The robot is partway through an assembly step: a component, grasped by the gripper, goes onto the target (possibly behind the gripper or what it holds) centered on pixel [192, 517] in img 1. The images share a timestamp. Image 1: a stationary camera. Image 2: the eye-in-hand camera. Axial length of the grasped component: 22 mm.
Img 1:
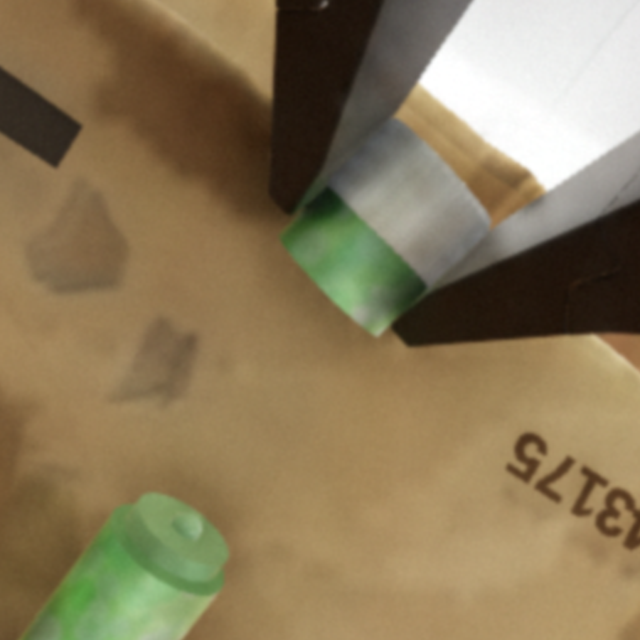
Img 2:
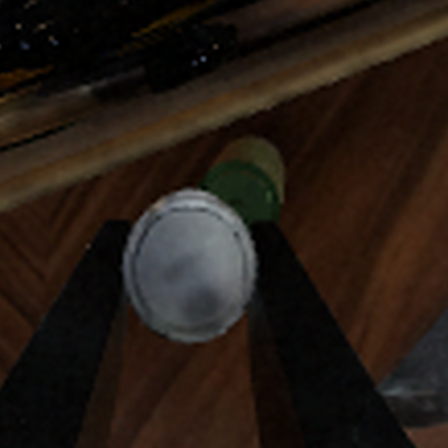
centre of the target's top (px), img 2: (235, 210)
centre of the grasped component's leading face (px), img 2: (190, 249)
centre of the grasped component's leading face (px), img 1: (328, 286)

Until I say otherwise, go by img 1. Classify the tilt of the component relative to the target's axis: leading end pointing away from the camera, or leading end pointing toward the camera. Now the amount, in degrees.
toward, 7°

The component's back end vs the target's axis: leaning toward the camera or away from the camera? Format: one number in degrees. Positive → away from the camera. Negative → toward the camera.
7
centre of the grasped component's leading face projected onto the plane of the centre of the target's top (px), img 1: (168, 489)
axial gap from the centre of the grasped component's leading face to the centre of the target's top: 38 mm
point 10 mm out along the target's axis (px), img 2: (231, 223)
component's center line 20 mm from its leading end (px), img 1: (437, 180)

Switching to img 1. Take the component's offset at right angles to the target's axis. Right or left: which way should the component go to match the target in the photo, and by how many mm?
Right, 5 mm

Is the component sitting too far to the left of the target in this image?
Yes

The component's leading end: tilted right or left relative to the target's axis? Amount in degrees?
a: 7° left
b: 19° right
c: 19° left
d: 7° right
a

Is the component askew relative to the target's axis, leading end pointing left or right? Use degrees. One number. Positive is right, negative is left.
-7
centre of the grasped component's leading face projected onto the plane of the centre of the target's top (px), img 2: (210, 198)

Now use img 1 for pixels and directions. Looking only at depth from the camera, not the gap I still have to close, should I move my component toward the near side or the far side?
Toward the near side.

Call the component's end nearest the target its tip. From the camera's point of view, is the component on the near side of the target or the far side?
The far side.
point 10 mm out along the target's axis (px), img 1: (234, 466)
